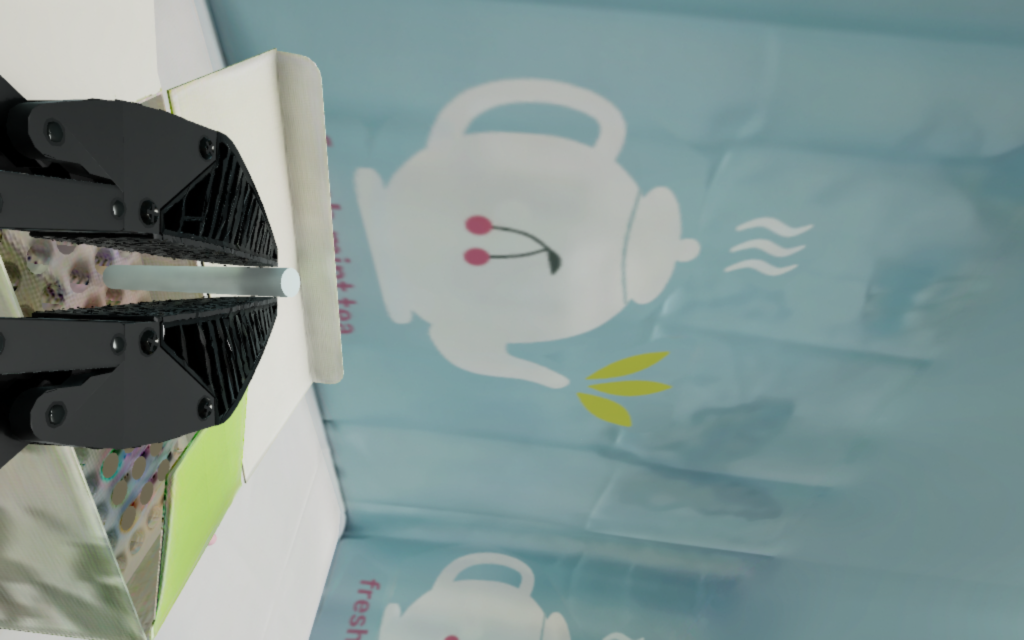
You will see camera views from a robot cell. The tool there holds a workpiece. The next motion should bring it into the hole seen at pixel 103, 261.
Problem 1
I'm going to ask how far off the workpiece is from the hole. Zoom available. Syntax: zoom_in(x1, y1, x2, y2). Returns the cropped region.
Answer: zoom_in(50, 180, 230, 360)
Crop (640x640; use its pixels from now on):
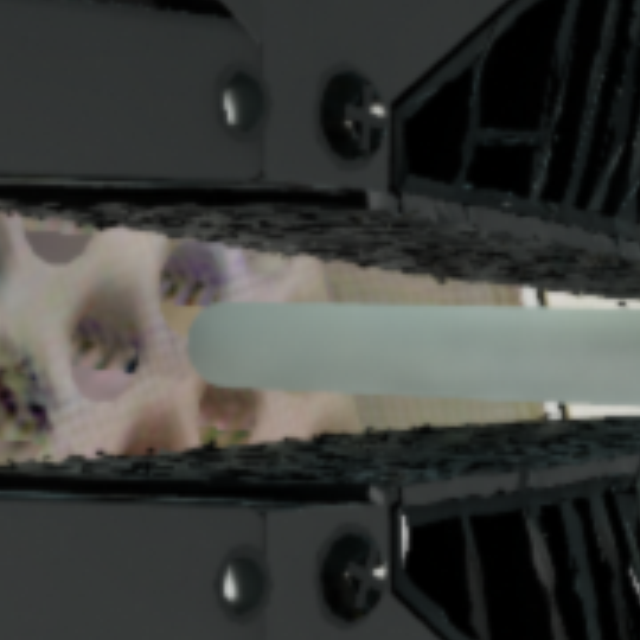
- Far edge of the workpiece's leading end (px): [261, 347]
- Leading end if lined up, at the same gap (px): [229, 293]
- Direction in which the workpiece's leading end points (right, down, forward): [-0.94, -0.05, 0.34]
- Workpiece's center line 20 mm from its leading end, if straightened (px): [435, 368]
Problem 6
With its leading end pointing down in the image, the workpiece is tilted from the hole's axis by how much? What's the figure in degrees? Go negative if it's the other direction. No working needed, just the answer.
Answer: +3
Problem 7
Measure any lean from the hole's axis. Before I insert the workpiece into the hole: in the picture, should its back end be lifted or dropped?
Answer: Dropped
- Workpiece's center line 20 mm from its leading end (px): [387, 350]
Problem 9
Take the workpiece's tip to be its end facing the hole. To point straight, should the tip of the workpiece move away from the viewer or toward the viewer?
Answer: toward
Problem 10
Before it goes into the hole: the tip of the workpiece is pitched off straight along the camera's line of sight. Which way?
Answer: Away from the lens
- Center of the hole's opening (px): [190, 289]
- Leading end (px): [222, 344]
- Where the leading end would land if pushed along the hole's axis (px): [183, 340]
